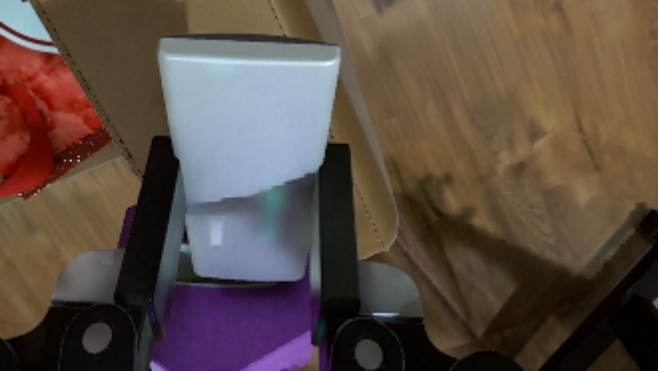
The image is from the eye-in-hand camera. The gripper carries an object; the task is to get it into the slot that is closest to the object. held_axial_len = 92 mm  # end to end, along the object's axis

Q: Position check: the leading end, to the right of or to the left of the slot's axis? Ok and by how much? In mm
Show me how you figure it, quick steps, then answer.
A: Leading end at [249, 268], slot at [214, 263]
Gap along the axis ≈ 5.5 mm
Pushed straight in, it lands at [249, 276]
Its miss has a component of 34.2 px right
Scale that way ≈ 3.31 px/mm
Offset = 34.2 / 3.31 = 10.3 mm
Answer: 10.3 mm right
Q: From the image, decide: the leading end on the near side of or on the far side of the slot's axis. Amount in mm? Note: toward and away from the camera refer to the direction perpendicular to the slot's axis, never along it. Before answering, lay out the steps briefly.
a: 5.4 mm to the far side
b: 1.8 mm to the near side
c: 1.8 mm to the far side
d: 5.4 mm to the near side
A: Leading end at [249, 268], slot at [214, 263]
Gap along the axis ≈ 5.5 mm
Pushed straight in, it lands at [249, 276]
Its miss has a component of 17.3 px to the near side
Scale that way ≈ 3.21 px/mm
Offset = 17.3 / 3.21 = 5.4 mm
Answer: d
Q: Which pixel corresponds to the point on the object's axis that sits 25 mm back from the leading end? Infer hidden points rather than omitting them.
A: [249, 228]
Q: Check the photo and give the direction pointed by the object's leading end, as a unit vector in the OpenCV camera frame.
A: [-0.03, 0.70, 0.71]
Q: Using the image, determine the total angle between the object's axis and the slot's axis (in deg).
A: 1
